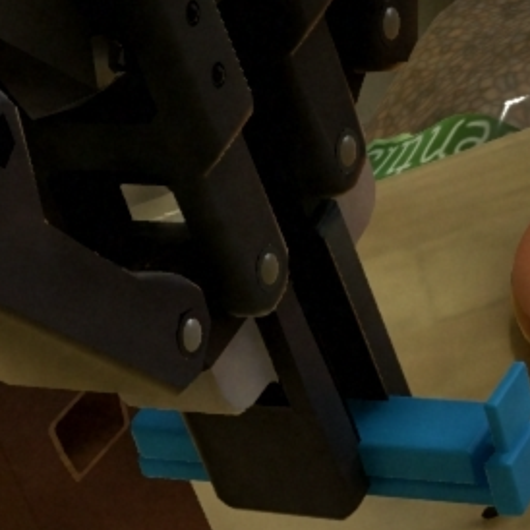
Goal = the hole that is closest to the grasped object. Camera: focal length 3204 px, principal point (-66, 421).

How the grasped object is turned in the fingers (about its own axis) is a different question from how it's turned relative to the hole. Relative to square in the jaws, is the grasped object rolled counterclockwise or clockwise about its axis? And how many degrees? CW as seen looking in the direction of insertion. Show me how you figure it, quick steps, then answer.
Across its leading end, its midline runs from (142, 402) to (160, 454)
Square in the fingers, that would run from (140, 404) to (161, 452)
So it's rolled about 5° clockwise
Answer: 5° clockwise
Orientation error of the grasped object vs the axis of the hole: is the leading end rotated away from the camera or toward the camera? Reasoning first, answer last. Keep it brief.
Leading end at (151, 428)
50 mm back along its center line: (476, 452)
If it were straight, that would be at (441, 500)
The difference has a component of 27.7 px away from the camera
At about 4.49 px/mm, that's 27.7 / 4.49 = 6.2 mm
Its tail end leans asin(6.2 / 50) = 7° that way, so its leading end points toward the camera
Answer: Toward
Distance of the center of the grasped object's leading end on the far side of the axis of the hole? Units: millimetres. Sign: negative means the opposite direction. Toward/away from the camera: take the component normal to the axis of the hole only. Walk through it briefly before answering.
Leading end at (151, 428), hole at (91, 423)
Gap along the axis ≈ 8.0 mm
Pushed straight in, it lands at (109, 418)
Its miss has a component of 15.5 px away from the camera
Scale that way ≈ 4.7 px/mm
Offset = 15.5 / 4.7 = 3.3 mm
Answer: 3.3
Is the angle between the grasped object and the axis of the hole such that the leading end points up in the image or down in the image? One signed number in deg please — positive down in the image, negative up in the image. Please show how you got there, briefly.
Leading end at (151, 428)
50 mm back along its center line: (476, 452)
If it were straight, that would be at (441, 500)
The difference has a component of 55.2 px up in the image
At about 7.77 px/mm, that's 55.2 / 7.77 = 7.1 mm
Its tail end leans asin(7.1 / 50) = 8° that way, so its leading end points down in the image
Answer: 8
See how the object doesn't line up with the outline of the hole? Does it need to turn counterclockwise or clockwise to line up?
counterclockwise
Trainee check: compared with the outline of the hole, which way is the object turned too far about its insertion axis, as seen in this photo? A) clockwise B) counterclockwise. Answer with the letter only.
A
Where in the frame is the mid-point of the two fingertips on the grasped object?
(321, 463)
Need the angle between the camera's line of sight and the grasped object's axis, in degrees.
57
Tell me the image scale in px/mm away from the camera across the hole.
4.7
